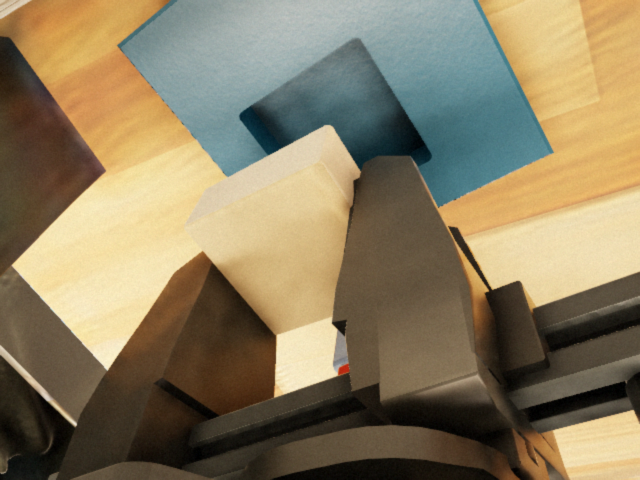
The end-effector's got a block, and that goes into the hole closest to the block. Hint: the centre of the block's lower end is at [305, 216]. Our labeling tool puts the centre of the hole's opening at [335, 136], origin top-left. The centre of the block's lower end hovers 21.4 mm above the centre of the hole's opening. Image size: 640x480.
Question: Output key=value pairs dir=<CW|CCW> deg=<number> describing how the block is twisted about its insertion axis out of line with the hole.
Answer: dir=CW deg=3
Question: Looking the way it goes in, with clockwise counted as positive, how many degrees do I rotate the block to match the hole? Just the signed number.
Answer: -3
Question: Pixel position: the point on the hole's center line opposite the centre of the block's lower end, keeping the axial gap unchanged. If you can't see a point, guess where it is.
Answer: [324, 184]
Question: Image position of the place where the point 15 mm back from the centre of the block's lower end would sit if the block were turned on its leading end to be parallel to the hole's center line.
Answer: [293, 262]
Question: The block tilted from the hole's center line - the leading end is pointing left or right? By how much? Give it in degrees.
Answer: 0°
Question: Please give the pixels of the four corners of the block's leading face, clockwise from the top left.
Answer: [202, 189], [331, 120], [408, 243], [285, 293]
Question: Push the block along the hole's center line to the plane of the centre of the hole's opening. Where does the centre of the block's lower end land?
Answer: [319, 166]
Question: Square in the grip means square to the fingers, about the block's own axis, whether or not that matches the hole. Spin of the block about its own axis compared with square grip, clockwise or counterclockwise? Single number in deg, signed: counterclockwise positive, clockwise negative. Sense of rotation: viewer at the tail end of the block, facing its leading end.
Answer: -1
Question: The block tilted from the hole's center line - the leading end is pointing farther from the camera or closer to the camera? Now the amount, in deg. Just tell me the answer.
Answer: 0°
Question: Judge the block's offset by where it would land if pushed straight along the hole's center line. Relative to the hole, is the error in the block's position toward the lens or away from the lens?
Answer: Away from the lens
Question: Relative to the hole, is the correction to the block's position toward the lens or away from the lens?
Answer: Toward the lens
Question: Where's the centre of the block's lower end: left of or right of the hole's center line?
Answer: left
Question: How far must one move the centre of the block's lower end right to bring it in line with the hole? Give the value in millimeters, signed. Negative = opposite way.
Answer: 2
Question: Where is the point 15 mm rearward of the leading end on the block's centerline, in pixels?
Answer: [293, 263]
